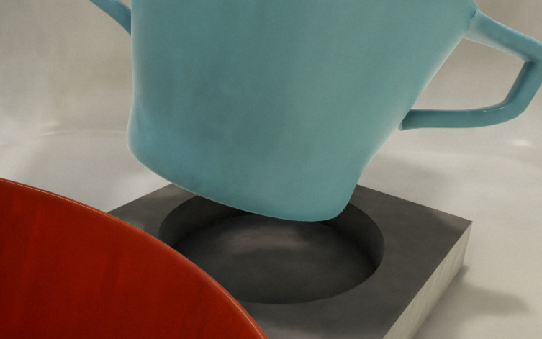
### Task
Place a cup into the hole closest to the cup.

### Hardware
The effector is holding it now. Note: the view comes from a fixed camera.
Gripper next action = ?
Swing the cup's rear end 16.7° to the left and 11.0° toward the viewer, pivoting on its leading end. Shift the cup 12.0 mm to the right and 1.7 mm away from the viewer. Then guide it straight in.
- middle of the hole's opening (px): (271, 231)
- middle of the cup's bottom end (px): (235, 177)
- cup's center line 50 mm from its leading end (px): (288, 17)
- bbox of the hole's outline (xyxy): [157, 183, 384, 303]
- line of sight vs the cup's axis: 75.8°
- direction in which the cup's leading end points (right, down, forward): [-0.32, 0.92, 0.21]
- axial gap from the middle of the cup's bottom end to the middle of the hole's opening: 20.1 mm
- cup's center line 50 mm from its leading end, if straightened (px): (237, 9)
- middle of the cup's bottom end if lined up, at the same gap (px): (273, 176)
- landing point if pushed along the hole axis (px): (234, 233)
